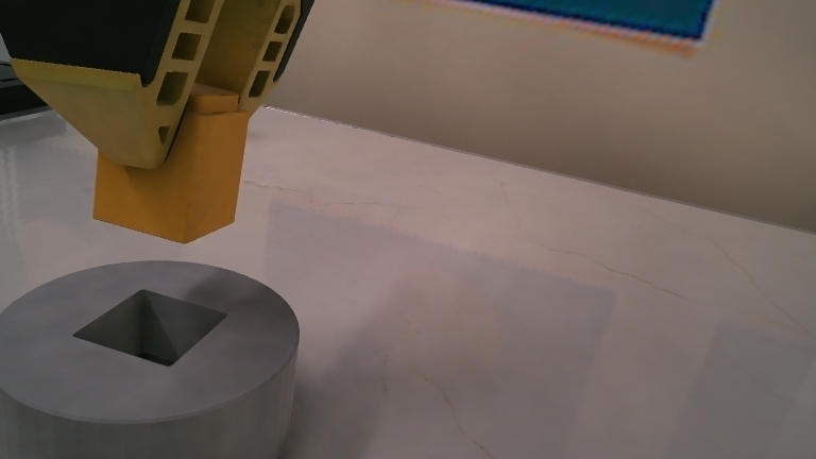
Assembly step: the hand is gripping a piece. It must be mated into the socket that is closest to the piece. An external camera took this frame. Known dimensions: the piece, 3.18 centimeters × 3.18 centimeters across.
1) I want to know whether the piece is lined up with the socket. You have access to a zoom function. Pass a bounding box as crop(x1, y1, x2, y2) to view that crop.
crop(0, 99, 360, 459)
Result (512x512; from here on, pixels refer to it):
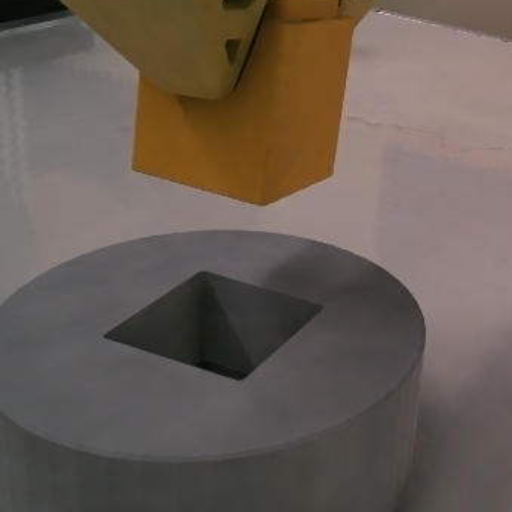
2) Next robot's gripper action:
Tilt the piece's top 5.0° left and 5.6° closer to the camera, pivoting on its lower end. Move the piece 3.4 mm left and 16.0 mm closer to the camera. Then slide it straight in.
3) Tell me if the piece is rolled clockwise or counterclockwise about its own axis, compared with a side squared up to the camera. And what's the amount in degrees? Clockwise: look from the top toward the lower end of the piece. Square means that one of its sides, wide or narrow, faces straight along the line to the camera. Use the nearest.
clockwise, 30.4°
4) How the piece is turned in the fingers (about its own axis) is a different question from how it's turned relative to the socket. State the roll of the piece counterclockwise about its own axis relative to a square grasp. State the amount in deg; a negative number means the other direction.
0.5
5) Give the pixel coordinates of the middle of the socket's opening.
[220, 320]
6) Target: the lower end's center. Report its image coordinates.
[238, 172]
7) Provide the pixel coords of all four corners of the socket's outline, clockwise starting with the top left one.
[100, 336], [202, 269], [326, 306], [241, 381]
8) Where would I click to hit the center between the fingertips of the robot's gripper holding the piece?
[243, 103]
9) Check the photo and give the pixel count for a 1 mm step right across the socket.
4.8
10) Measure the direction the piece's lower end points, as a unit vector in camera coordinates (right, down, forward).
[-0.21, 0.94, 0.26]
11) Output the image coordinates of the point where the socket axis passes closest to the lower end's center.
[220, 202]
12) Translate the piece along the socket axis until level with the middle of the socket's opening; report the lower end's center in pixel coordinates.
[236, 284]
